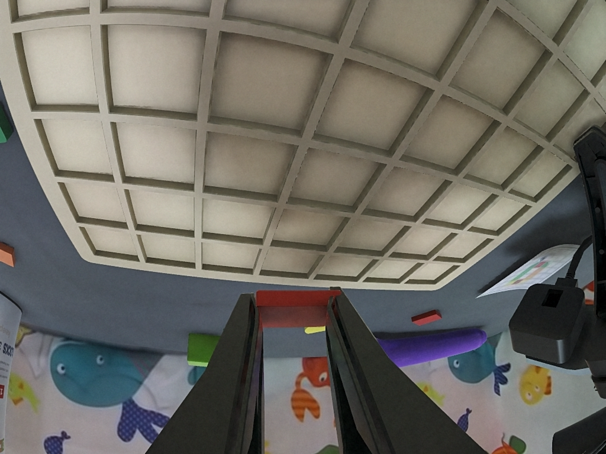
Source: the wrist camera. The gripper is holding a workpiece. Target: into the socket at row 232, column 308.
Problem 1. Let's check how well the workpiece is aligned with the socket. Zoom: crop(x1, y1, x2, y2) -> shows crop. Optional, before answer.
crop(170, 120, 410, 360)
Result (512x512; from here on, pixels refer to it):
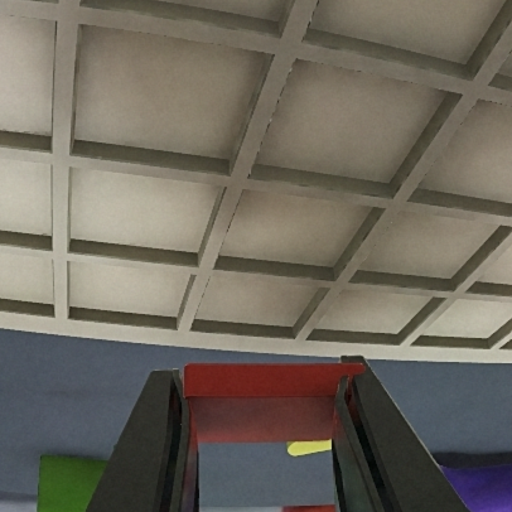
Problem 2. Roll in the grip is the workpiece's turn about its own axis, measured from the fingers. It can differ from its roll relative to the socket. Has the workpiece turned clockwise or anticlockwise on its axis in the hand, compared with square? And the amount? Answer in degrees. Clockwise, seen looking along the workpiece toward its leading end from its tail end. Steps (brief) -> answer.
Across its leading end, its midline runs from (183, 391) to (344, 390)
Square in the fingers, that would run from (183, 394) to (346, 387)
So it's rolled about 7° clockwise
Answer: 7° clockwise
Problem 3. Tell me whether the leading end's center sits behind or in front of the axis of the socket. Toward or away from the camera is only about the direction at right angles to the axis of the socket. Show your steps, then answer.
Leading end at (265, 392), socket at (294, 240)
Gap along the axis ≈ 33.7 mm
Pushed straight in, it lands at (256, 214)
Its miss has a component of 28.4 px toward the viewer
Scale that way ≈ 3.06 px/mm
Offset = 28.4 / 3.06 = 9.3 mm
Answer: In front
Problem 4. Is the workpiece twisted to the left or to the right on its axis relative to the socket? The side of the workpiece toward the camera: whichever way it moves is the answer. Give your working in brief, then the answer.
Across its leading end, its midline runs from (183, 391) to (344, 390)
Matched to the socket, that would run from (183, 388) to (341, 394)
So it's rolled about 8° to the left
Answer: Left
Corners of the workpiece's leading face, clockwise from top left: (183, 361), (365, 361), (328, 414), (182, 415)
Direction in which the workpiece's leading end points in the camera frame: [-0.06, -0.83, 0.55]
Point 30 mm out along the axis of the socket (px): (306, 387)
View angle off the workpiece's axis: 71°
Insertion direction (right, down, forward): [-0.06, -0.82, 0.57]
